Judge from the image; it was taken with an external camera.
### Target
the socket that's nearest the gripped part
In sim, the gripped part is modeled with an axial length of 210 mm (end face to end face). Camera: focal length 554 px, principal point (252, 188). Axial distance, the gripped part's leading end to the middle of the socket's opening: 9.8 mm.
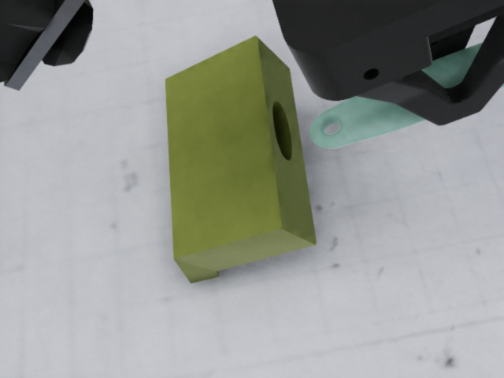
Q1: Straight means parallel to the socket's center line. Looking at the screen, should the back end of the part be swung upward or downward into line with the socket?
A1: downward
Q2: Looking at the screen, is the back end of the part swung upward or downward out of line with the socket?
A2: upward
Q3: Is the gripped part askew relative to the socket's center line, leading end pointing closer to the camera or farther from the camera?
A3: Closer
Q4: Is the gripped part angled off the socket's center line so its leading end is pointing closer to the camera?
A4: Yes
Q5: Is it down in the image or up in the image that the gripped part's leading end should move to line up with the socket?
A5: Up
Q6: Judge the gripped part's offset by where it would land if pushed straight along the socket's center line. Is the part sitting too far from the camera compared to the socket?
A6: No
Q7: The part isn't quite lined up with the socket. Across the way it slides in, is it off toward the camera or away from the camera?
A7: toward
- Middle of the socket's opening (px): (282, 130)
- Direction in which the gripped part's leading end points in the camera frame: [-0.90, 0.35, 0.26]
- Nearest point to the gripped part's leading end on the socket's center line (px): (307, 120)
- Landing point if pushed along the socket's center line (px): (285, 146)
